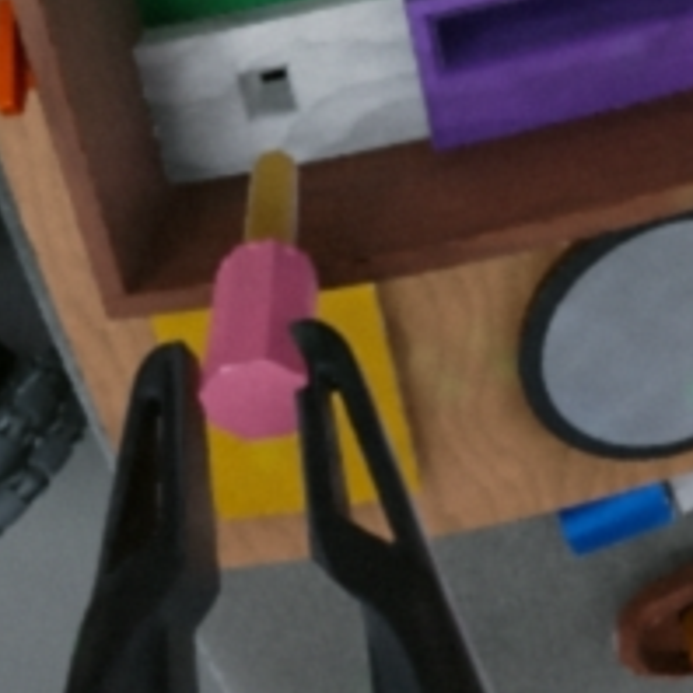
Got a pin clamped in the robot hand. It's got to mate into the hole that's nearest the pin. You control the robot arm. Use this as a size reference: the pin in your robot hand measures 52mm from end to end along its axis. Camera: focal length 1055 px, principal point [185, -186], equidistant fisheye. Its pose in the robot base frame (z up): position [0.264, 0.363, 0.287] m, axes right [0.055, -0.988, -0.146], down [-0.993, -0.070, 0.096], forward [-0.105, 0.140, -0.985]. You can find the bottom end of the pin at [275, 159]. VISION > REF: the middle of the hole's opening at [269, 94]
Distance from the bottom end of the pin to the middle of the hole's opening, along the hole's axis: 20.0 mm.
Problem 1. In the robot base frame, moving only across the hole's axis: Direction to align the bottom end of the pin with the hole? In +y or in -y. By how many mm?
2 mm +y
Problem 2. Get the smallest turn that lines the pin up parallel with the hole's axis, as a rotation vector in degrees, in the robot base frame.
[-2, 5, 0]
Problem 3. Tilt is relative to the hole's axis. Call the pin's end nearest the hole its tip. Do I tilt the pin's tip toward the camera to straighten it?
No.
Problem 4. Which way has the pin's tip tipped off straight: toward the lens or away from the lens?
Toward the lens, by 5°.
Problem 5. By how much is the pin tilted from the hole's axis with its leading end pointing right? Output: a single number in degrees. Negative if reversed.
-3
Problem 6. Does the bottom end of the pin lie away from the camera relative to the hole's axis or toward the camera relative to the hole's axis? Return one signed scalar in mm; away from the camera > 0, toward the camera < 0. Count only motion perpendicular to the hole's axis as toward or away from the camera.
2
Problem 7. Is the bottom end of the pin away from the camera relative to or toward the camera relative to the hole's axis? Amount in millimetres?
2 mm away
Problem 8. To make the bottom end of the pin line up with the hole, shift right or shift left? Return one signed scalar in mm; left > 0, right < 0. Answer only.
3
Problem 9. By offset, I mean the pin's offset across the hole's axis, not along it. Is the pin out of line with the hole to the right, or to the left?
right
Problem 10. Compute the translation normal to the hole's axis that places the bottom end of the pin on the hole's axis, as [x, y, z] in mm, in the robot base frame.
[2.4, 2.5, 0.0]
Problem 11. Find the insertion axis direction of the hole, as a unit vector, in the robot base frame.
[0.00, 0.00, -1.00]
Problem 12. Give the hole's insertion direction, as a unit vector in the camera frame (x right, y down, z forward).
[0.15, -0.10, 0.98]
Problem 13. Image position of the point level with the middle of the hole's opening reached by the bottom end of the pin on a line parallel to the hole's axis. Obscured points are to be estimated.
[283, 109]
